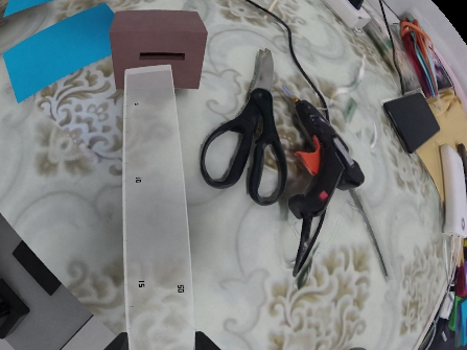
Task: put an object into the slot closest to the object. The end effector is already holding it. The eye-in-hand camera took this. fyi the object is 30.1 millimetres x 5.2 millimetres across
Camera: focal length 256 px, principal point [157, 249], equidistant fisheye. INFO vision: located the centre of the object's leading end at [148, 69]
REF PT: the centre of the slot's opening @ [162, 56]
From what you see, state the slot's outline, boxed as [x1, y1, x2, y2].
[139, 52, 185, 60]
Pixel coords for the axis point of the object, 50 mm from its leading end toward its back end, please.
[150, 123]
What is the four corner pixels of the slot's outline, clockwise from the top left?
[139, 52], [185, 53], [184, 60], [139, 60]
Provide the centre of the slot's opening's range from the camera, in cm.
19.2 cm
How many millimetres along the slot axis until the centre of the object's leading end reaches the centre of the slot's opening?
12.2 mm
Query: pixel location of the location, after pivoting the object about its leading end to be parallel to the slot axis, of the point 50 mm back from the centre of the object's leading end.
[148, 114]
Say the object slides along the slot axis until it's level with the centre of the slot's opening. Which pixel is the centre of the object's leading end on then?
[148, 60]
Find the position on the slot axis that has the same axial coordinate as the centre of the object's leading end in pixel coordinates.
[162, 64]
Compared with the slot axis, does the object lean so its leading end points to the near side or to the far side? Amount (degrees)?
Near side, 8 deg
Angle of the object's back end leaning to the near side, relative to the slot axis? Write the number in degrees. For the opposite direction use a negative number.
-8
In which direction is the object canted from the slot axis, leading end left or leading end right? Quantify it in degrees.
Left, 1 deg
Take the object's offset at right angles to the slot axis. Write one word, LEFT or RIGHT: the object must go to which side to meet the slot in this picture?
RIGHT
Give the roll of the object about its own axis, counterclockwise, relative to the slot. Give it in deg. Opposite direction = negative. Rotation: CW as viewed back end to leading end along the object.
7
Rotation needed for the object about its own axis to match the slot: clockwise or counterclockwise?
Clockwise
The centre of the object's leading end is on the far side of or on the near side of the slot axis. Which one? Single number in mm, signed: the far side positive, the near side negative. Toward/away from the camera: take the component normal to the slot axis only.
3.5
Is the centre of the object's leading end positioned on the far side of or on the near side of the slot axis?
Far side
